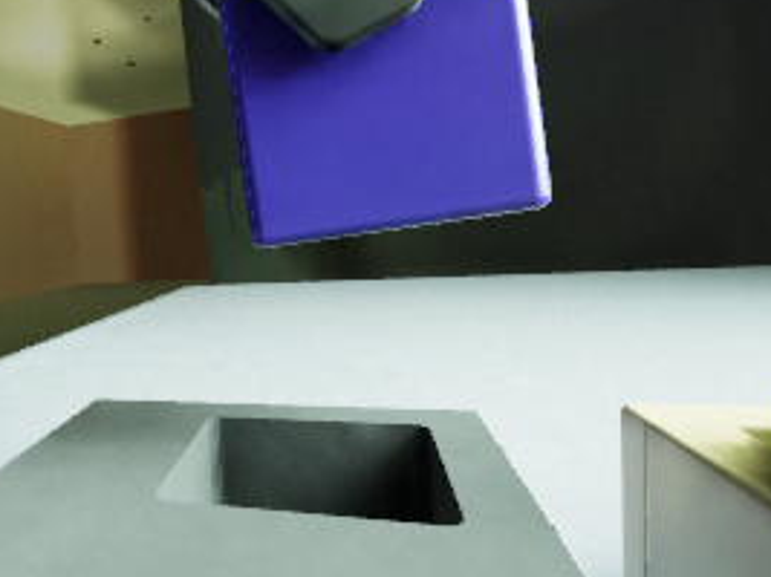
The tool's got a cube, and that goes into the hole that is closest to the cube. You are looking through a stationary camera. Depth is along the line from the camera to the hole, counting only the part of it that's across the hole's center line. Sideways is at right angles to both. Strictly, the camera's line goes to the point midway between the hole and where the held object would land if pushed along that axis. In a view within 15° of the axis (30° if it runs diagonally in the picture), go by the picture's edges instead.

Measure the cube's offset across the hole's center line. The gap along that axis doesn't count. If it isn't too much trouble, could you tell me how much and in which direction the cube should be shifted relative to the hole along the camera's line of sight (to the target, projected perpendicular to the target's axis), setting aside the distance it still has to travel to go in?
8.8 mm toward the camera

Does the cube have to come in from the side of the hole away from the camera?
Yes

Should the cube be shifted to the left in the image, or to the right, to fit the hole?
It should be shifted to the left.

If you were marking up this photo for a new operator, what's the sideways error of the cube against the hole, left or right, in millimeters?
Right, 10.3 mm

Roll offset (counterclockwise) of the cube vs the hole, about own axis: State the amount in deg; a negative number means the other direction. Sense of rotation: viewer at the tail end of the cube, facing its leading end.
0

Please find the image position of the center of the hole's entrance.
(305, 457)

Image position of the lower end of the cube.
(385, 229)

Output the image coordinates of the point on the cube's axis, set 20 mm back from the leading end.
(363, 70)

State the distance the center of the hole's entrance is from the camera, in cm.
8.2 cm

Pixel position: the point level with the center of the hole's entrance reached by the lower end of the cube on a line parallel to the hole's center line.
(393, 437)

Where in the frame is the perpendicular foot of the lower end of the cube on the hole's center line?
(294, 237)

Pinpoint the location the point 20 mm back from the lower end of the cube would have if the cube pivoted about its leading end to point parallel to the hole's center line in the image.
(378, 67)

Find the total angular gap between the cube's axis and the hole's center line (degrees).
5°
